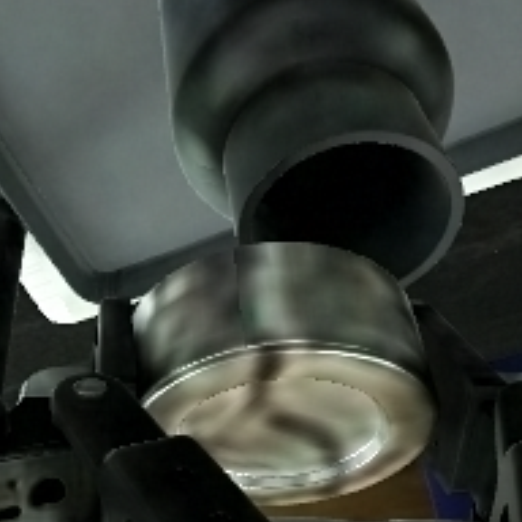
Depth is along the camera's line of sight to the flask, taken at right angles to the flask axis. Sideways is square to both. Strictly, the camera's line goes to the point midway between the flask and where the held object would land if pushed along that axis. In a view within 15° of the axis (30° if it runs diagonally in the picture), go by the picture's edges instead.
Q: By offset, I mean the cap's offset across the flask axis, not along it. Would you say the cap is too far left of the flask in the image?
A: Yes

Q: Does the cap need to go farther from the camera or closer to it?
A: Closer to the camera, by 1.7 mm.

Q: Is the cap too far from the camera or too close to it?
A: Too far from the camera, by 1.7 mm.

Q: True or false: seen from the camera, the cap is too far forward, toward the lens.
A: False

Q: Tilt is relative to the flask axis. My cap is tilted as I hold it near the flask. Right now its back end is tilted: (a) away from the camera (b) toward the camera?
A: a

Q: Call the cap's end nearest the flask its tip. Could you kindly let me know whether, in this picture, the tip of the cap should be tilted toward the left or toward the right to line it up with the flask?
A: The tip should be tilted toward the left.

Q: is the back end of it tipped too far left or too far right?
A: left

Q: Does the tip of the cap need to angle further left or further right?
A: Further left
